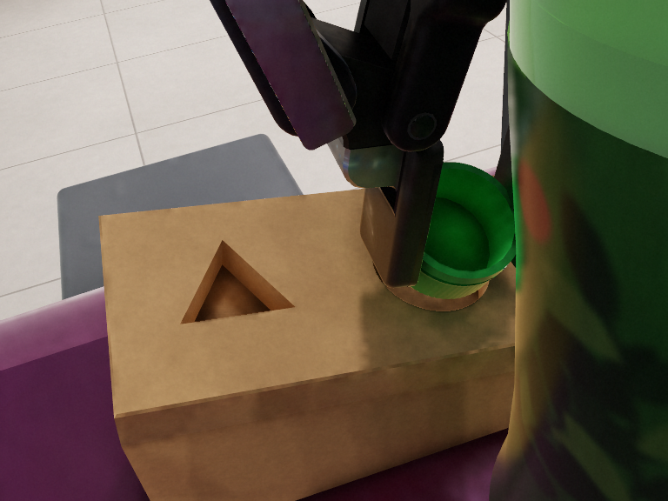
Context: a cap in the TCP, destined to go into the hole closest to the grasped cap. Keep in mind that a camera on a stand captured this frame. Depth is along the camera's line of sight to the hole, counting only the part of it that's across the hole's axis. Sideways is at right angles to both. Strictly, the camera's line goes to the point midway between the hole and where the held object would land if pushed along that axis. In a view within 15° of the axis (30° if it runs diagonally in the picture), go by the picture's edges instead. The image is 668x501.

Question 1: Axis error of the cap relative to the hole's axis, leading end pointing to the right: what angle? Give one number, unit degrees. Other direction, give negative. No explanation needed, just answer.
-10
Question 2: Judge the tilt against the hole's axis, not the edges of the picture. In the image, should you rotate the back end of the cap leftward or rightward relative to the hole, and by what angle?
Leftward, 10°
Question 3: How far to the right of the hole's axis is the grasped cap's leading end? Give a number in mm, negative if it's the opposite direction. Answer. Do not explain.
0.1
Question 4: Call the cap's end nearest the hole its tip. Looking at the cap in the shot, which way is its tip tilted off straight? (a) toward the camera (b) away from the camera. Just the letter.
b
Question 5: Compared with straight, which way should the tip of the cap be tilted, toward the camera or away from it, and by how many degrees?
Toward the camera, 14°
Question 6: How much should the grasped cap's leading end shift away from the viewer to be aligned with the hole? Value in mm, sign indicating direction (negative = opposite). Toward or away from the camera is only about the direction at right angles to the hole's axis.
-0.1
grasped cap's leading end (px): [437, 246]
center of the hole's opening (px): [431, 261]
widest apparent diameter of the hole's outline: 121 px
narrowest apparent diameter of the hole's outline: 89 px
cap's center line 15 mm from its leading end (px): [459, 221]
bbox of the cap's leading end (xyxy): [382, 195, 491, 300]
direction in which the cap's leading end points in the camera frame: [-0.19, 0.39, 0.90]
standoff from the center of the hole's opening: 5.9 mm
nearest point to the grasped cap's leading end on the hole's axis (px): [436, 246]
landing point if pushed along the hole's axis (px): [431, 261]
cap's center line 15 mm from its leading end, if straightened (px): [453, 205]
